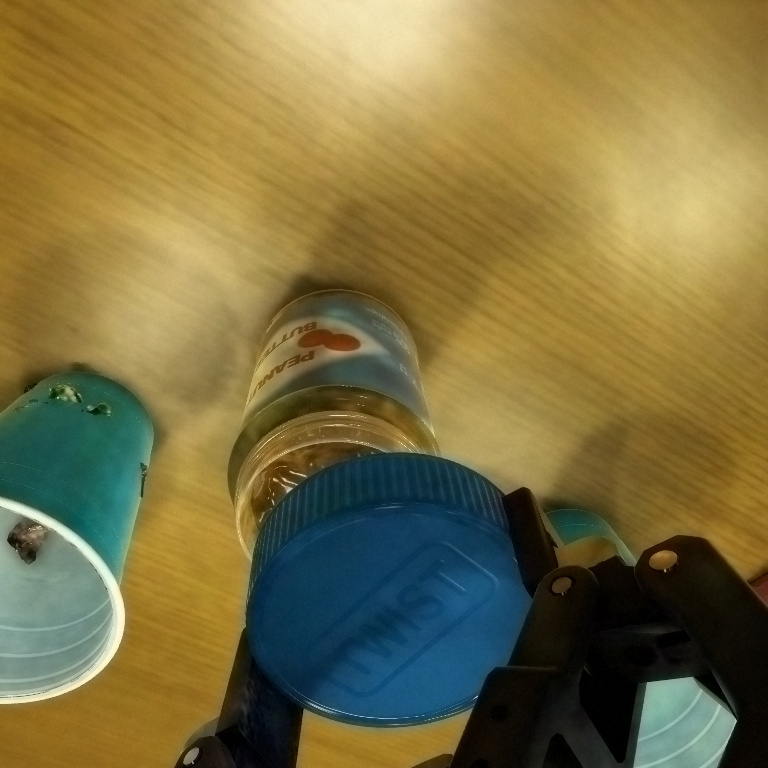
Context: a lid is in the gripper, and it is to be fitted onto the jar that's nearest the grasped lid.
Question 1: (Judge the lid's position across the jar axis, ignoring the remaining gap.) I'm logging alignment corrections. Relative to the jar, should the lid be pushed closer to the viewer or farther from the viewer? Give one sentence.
It should be pushed farther from the viewer.
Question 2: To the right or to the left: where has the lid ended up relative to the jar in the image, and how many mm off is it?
To the right, 15.3 mm
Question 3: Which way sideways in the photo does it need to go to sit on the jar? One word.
left
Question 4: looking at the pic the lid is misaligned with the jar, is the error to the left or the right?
to the right
